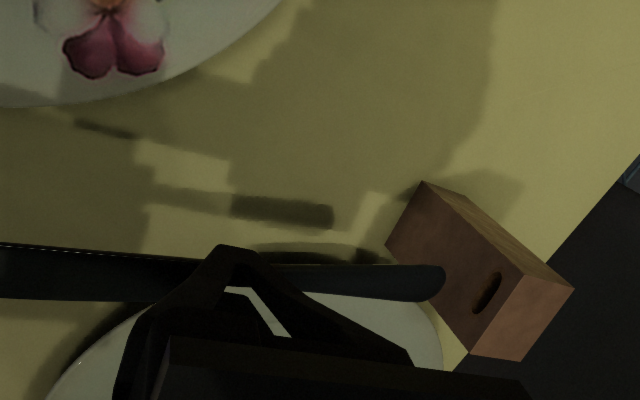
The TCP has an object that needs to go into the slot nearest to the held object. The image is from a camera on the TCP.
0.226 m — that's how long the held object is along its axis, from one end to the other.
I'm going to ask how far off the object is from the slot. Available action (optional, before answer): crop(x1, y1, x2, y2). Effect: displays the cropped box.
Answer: crop(280, 130, 550, 400)
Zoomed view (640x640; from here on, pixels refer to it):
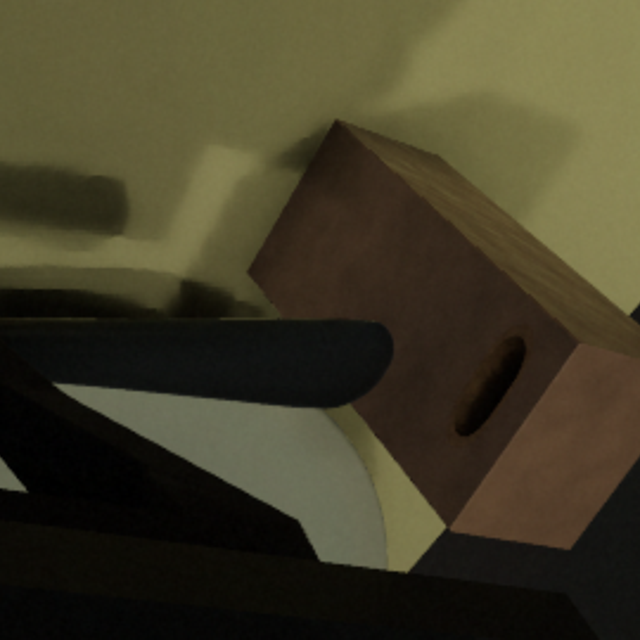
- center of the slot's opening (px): [489, 386]
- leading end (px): [386, 366]
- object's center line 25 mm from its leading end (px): [292, 363]
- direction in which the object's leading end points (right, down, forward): [0.83, 0.12, 0.55]
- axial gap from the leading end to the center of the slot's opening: 25.0 mm
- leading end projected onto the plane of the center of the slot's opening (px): [474, 387]

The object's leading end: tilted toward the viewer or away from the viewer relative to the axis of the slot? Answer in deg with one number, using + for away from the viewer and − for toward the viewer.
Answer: 4

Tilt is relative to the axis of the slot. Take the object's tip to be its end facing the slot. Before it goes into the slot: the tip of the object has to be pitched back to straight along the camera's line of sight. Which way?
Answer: Toward the lens

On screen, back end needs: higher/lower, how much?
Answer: Higher, 8°

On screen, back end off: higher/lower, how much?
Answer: Lower, 8°

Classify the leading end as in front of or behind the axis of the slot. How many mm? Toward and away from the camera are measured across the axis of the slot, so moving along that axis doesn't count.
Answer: behind, 3.6 mm
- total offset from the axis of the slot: 3.7 mm
